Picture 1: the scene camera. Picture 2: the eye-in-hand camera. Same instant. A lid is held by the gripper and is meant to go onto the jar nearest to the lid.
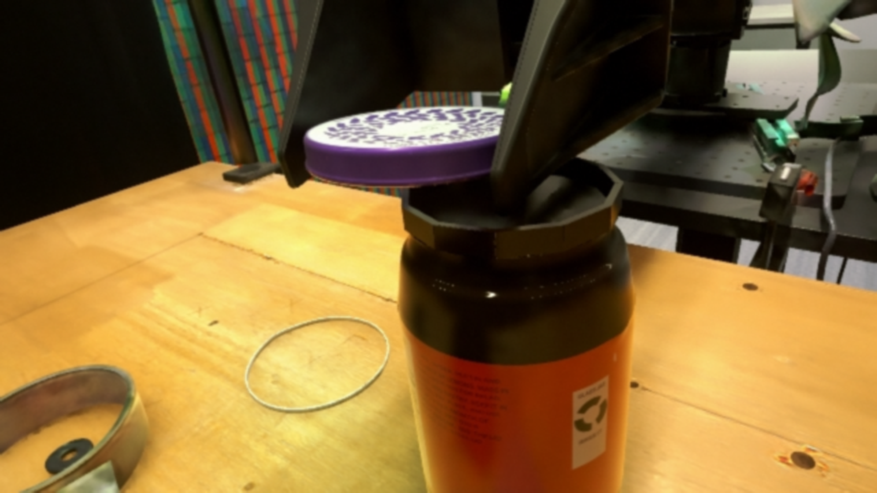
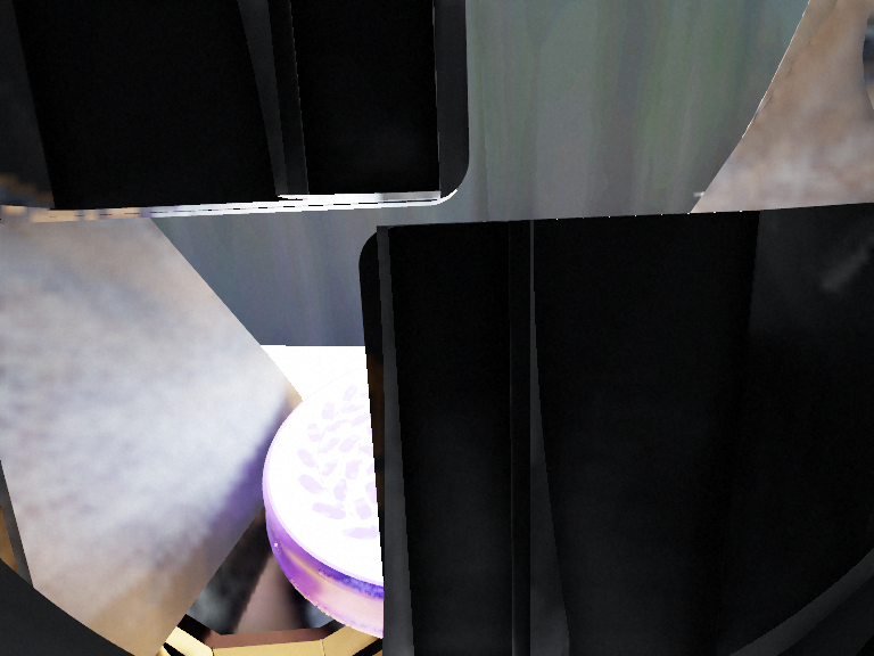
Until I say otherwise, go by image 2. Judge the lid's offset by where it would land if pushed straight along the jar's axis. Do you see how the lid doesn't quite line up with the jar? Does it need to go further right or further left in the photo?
It needs to go further left.
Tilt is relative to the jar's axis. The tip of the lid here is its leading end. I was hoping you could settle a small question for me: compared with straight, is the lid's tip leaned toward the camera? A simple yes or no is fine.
No
